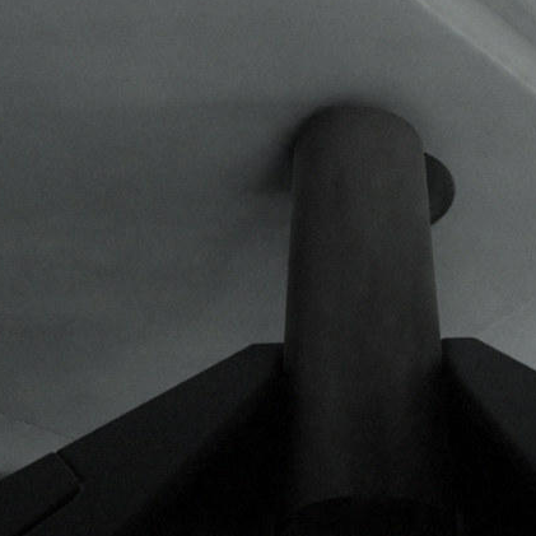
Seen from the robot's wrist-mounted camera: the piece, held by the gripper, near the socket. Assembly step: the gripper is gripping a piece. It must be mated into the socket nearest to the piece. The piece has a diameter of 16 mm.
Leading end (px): (359, 152)
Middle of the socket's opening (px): (390, 195)
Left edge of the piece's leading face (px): (294, 156)
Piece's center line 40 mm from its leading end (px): (364, 446)
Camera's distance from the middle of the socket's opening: 12.4 cm
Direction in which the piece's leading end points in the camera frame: [-0.02, -0.71, 0.71]
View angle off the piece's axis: 44°
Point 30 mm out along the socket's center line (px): (405, 391)
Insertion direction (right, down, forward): [-0.04, -0.70, 0.71]
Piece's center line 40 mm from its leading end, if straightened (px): (372, 445)
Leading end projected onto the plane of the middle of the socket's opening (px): (358, 144)
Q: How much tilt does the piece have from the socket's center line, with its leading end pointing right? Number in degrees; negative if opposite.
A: 1
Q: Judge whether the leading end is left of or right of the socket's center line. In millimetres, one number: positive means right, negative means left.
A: -3.7
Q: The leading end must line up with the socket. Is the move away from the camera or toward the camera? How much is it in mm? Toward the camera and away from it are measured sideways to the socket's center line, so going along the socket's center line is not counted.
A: Away, 9.4 mm
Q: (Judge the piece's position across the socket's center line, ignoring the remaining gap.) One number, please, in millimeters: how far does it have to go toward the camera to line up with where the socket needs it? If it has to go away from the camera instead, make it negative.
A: -9.4 mm
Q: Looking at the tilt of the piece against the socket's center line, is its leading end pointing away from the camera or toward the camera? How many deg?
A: 0°
